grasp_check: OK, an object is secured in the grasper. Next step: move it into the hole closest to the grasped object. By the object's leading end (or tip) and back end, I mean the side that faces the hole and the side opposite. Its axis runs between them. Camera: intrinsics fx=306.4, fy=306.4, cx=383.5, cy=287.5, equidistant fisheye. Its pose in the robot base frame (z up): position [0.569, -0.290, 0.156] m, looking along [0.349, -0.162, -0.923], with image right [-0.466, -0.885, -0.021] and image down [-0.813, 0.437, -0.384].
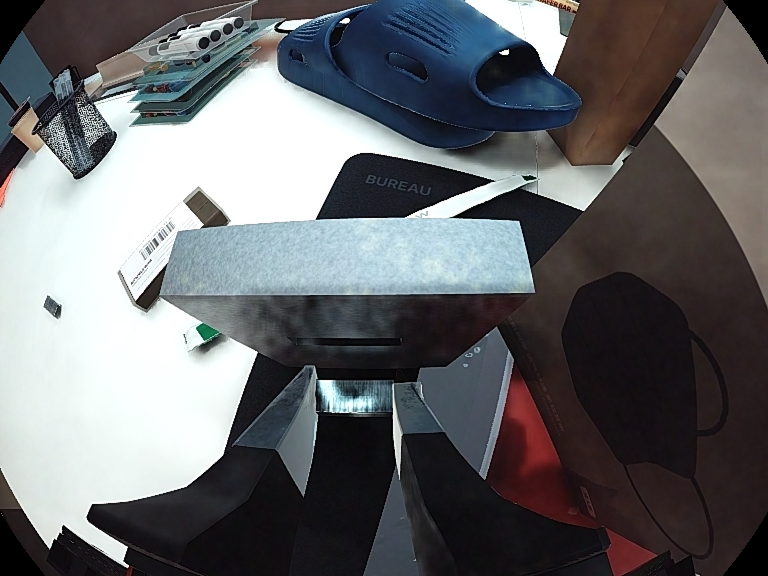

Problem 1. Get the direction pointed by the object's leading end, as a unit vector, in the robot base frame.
[0.87, -0.44, -0.22]
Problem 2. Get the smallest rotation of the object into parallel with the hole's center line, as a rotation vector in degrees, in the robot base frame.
[-6, -11, -1]
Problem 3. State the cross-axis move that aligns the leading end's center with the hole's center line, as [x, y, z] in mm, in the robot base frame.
[0.0, 0.0, 21.1]
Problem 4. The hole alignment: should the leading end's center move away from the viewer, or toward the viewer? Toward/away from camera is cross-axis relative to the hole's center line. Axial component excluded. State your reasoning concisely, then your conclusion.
Leading end at (352, 381), hole at (345, 342)
Gap along the axis ≈ 10.2 mm
Pushed straight in, it lands at (353, 354)
Its miss has a component of 11.9 px away from the viewer
Scale that way ≈ 0.57 px/mm
Offset = 11.9 / 0.57 = 20.9 mm
=> toward
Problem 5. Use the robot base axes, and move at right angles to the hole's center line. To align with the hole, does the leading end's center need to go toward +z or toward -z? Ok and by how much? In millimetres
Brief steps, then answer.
Move to the right ≈ -2.9 mm, along [-0.46, -0.88, -0.13]
Move away from the viewer ≈ -20.9 mm, along [0.06, 0.12, -0.99]
z: -2.9 × -0.13 + -20.9 × -0.99 = 21.1 mm
=> 21.1 mm +z
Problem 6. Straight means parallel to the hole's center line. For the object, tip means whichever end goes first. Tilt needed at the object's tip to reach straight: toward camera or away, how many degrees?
Toward, 13°
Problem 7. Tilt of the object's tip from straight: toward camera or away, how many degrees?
Away, 13°
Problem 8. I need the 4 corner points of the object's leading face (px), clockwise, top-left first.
(311, 378), (393, 378), (393, 383), (315, 383)
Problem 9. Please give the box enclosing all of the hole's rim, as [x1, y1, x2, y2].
[286, 337, 402, 345]
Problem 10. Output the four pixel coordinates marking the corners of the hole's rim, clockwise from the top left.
(286, 337), (402, 338), (400, 345), (296, 344)
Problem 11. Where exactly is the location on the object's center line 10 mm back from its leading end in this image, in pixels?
(352, 408)
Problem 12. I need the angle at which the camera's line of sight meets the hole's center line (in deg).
78
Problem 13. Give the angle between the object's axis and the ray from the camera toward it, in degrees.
72
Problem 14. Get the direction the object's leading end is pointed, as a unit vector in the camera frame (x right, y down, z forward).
[-0.01, -0.81, 0.58]
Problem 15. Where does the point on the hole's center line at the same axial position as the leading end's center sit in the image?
(344, 375)
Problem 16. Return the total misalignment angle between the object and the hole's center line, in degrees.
13
